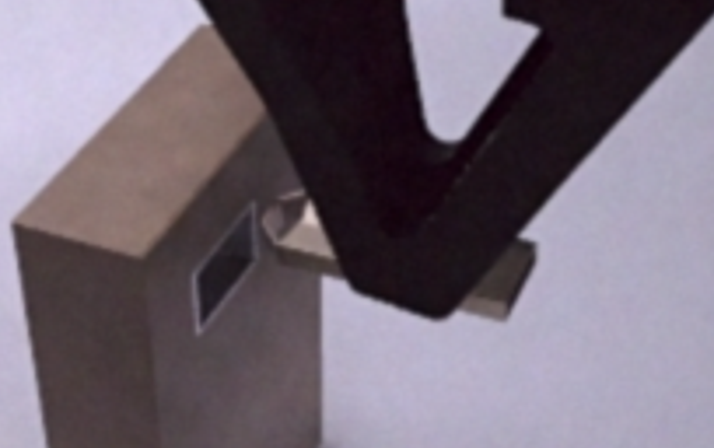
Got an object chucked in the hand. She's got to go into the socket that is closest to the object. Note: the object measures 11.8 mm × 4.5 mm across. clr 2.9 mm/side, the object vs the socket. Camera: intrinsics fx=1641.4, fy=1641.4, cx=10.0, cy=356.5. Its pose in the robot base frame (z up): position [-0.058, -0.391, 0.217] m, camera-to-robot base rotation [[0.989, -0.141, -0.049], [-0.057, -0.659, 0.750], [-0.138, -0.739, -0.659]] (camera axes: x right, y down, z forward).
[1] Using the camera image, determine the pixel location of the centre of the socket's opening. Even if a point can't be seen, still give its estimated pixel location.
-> (226, 267)
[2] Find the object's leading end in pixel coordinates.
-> (269, 220)
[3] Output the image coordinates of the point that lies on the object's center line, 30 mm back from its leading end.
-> (468, 269)
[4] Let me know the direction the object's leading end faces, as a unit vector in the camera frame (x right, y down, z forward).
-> [-0.83, -0.27, 0.49]
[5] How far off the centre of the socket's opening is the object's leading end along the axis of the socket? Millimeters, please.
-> 3.0 mm
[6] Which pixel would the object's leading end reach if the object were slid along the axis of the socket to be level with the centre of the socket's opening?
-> (251, 215)
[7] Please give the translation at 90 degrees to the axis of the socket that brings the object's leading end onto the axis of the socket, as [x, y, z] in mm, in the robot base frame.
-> [-4.9, -6.8, -3.5]
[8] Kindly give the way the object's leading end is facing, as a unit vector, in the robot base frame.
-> [-0.81, 0.59, -0.01]
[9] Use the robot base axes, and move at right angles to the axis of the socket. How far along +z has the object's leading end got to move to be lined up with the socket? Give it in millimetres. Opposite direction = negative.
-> -3.5
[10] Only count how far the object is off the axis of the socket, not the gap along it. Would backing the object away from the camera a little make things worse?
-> Yes
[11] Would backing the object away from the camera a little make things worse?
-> Yes
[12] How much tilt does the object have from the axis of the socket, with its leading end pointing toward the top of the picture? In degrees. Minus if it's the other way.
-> 0
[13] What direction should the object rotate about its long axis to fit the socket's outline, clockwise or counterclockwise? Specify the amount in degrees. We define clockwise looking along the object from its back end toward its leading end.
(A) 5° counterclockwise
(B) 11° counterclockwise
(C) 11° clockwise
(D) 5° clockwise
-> C
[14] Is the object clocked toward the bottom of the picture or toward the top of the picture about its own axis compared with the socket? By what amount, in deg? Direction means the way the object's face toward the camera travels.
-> Down, 11°
